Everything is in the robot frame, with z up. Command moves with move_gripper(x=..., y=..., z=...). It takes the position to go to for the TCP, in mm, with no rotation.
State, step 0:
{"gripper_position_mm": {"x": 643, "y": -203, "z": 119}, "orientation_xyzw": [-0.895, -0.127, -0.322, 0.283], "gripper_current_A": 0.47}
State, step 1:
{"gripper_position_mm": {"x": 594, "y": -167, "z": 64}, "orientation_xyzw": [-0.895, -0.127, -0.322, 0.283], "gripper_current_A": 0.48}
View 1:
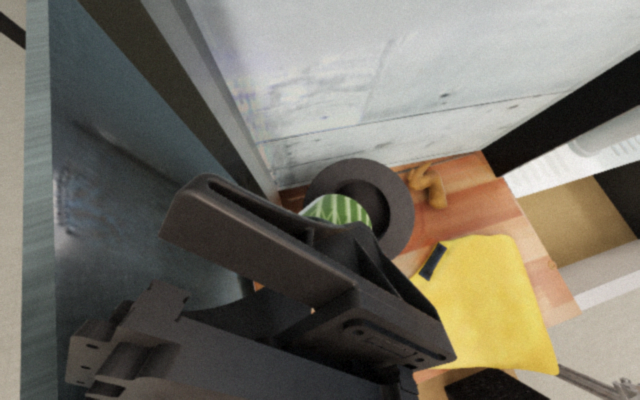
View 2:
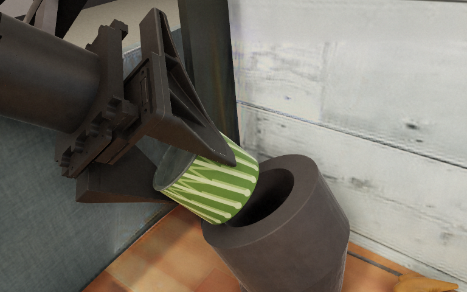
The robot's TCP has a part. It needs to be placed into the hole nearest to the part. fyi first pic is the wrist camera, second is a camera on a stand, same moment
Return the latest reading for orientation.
[-0.895, -0.127, -0.322, 0.283]
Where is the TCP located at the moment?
{"x": 594, "y": -167, "z": 64}
